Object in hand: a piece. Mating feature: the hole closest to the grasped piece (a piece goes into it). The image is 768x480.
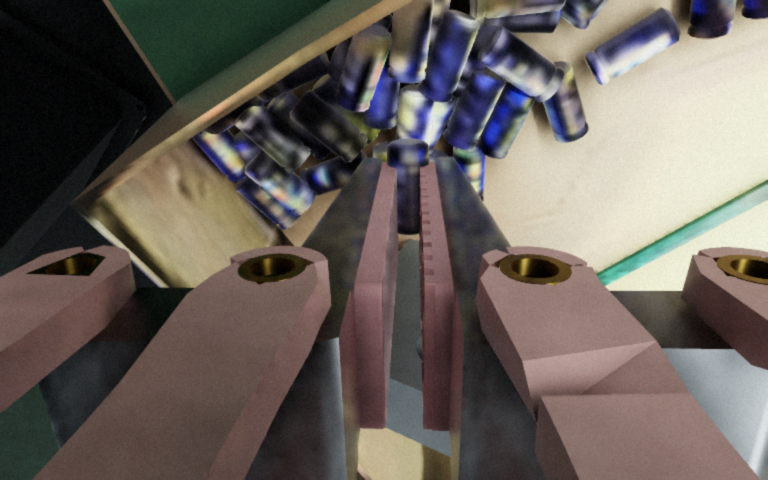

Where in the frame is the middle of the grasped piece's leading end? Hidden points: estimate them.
(409, 229)

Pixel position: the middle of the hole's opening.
(441, 347)

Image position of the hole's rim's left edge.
(415, 346)

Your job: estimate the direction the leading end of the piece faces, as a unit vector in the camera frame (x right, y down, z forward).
[0.04, 0.92, 0.38]

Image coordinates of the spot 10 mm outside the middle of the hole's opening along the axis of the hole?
(442, 318)

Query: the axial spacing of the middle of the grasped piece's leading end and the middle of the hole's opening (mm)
32.3

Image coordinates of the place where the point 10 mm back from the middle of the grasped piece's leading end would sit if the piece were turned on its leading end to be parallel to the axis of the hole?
(408, 189)

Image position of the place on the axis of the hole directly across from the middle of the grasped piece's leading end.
(445, 243)

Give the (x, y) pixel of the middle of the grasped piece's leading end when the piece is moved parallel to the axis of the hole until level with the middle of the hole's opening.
(410, 332)

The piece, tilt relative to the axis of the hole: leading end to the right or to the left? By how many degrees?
1° right

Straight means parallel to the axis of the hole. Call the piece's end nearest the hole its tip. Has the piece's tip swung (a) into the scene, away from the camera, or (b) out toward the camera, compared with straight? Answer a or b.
b

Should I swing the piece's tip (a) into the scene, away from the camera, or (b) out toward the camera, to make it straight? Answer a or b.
a

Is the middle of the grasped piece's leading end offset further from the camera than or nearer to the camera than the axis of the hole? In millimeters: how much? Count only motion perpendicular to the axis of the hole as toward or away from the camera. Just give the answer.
4.4 mm further

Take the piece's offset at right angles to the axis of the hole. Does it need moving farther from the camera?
No.
